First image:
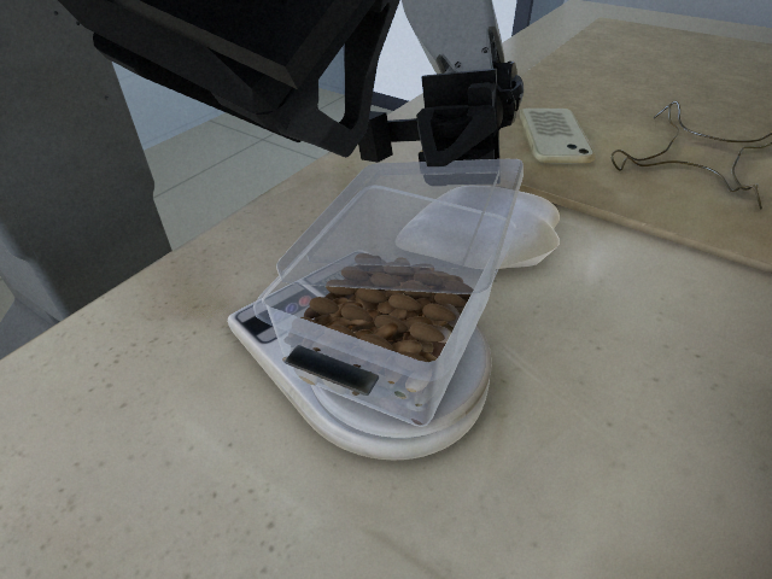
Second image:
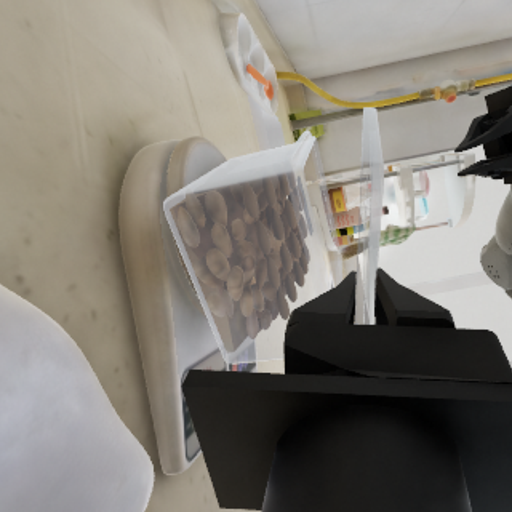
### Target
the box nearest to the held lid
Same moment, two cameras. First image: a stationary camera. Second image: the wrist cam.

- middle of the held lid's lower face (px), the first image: [414, 220]
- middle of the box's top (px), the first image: [396, 257]
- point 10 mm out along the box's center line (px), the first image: [396, 245]
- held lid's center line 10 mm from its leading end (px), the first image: [412, 206]
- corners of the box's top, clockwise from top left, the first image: [370, 182], [513, 218], [436, 370], [254, 304]
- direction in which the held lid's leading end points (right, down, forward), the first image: [0.16, 0.82, 0.54]
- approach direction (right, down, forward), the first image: [0.00, 0.74, 0.68]
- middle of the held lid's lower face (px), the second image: [359, 220]
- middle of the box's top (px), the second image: [327, 228]
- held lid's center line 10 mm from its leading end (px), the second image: [373, 220]
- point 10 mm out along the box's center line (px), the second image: [341, 226]
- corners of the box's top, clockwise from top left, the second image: [315, 134], [341, 257], [346, 362], [300, 167]
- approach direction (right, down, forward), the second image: [-0.98, 0.18, 0.03]
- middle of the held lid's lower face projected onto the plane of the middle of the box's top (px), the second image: [325, 226]
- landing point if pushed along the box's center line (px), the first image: [413, 248]
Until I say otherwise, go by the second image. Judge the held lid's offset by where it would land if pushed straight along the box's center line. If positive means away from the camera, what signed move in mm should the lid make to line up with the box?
+15.3 mm
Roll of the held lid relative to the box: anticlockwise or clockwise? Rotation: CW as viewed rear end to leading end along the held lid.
anticlockwise
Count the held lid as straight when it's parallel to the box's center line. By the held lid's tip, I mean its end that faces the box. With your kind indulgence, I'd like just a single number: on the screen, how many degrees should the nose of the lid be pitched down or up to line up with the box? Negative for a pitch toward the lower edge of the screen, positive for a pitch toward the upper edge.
-13°
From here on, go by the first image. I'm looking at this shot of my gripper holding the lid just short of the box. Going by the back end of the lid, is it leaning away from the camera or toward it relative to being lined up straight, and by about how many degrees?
Away from the camera, 9°
